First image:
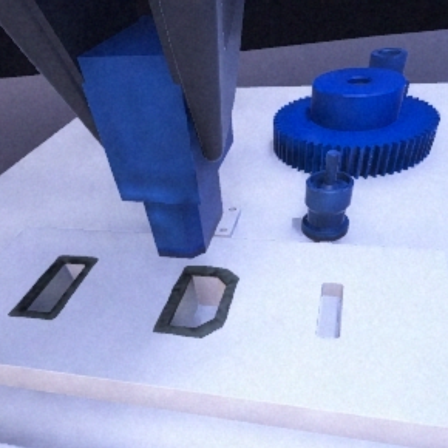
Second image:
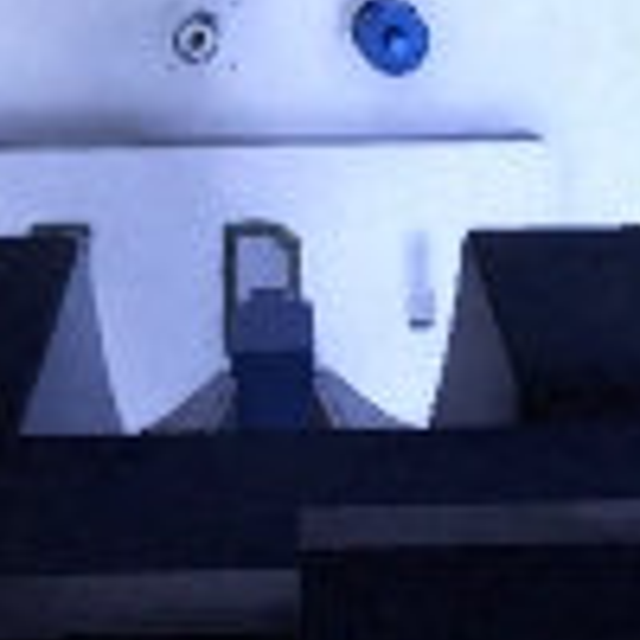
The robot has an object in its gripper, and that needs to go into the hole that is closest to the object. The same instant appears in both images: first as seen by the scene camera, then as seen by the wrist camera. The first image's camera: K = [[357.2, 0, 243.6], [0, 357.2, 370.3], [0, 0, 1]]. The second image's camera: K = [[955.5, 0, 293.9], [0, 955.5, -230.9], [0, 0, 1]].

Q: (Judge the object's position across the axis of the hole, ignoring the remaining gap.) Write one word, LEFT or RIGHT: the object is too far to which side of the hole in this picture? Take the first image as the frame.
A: RIGHT
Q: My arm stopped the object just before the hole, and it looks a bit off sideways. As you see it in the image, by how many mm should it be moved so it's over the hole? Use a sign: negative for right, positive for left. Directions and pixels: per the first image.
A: +2 mm
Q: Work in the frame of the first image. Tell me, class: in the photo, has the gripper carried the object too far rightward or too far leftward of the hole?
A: It has carried it too far rightward.
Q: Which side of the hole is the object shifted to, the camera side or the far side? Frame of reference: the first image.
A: The camera side, 2 mm.
